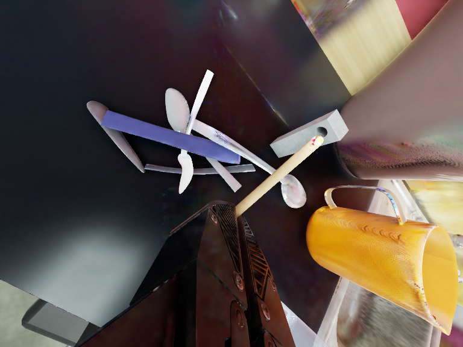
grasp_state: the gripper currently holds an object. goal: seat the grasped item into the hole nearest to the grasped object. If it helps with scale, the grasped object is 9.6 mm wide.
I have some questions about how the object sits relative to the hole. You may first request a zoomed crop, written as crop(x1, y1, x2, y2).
crop(270, 100, 370, 200)
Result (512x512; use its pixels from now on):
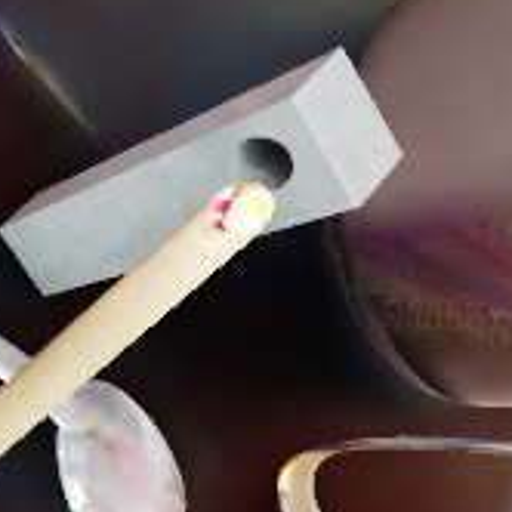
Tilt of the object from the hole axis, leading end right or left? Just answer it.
right
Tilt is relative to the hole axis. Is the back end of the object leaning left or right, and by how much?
Left, 4°
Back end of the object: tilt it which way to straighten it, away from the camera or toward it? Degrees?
Toward the camera, 11°
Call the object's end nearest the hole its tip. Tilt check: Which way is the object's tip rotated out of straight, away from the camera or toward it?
The tip is rotated 11° toward the camera.
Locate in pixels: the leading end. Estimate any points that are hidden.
[260, 193]
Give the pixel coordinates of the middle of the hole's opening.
[260, 164]
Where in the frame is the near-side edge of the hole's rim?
[280, 143]
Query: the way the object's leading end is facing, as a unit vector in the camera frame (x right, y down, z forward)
[0.76, -0.63, 0.14]
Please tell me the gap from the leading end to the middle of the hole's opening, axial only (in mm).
6 mm
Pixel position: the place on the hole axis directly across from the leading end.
[243, 182]
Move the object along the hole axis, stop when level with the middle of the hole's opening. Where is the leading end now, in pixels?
[276, 175]
